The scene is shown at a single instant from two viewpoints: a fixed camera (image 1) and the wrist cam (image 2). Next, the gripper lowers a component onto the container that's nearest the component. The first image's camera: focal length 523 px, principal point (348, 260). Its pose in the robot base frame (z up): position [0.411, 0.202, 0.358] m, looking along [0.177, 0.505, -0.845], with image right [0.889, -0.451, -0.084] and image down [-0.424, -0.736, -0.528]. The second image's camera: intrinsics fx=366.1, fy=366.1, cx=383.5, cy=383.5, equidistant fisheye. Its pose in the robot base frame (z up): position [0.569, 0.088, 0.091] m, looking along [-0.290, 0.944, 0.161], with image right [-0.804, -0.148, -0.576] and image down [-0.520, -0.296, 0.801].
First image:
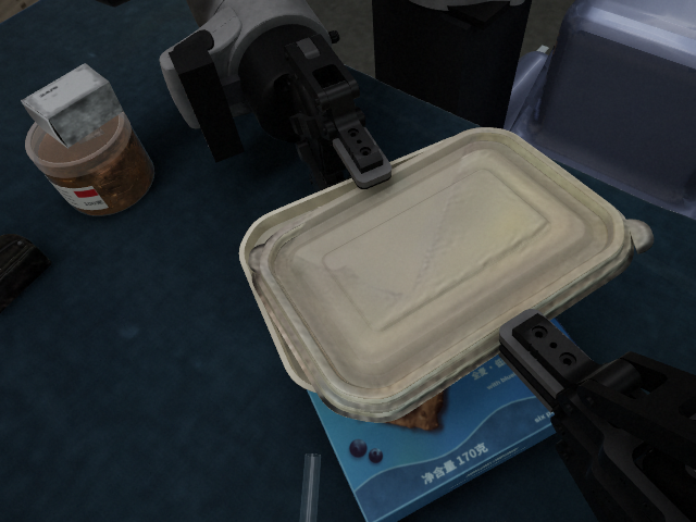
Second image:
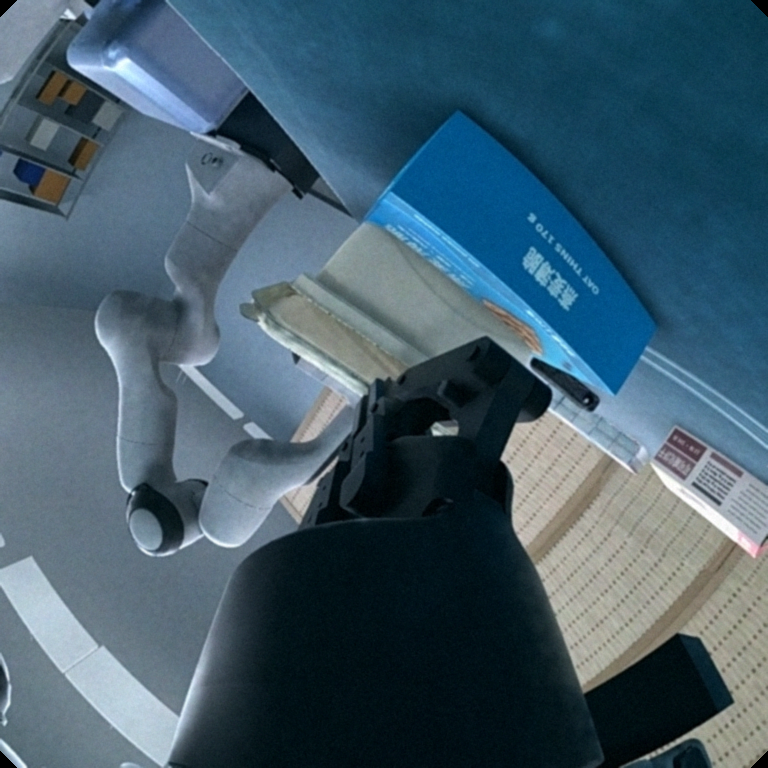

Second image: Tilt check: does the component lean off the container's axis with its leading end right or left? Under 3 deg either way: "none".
none
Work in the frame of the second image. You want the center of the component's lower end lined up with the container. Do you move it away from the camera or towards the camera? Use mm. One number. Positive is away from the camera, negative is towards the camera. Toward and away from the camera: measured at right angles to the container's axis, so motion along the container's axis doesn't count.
16.9
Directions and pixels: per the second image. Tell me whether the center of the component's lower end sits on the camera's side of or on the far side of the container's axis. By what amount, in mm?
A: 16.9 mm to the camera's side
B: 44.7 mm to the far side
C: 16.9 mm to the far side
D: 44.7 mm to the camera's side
A
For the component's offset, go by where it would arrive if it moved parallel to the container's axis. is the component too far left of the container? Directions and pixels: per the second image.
yes
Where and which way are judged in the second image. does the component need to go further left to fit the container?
no
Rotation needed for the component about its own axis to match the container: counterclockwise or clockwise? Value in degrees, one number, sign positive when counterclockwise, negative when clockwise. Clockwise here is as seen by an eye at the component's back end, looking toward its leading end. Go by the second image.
-6
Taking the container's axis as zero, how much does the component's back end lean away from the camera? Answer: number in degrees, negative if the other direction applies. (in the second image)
6
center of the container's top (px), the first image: (408, 247)
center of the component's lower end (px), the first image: (435, 252)
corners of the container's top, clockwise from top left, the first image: (225, 229), (483, 122), (613, 266), (305, 417)
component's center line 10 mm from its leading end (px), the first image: (435, 241)
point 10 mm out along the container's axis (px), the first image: (408, 237)
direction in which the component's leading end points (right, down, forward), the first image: [0.14, 0.59, 0.79]
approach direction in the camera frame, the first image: [0.08, 0.53, 0.84]
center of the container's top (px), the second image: (397, 350)
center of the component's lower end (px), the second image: (385, 359)
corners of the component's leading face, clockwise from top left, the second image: (237, 293), (292, 277), (465, 396), (513, 475)
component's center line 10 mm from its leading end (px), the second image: (377, 370)
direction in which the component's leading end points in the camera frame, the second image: [0.58, -0.77, -0.26]
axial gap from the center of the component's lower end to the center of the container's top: 8.6 mm
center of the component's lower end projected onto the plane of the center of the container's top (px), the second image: (392, 349)
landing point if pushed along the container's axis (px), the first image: (434, 261)
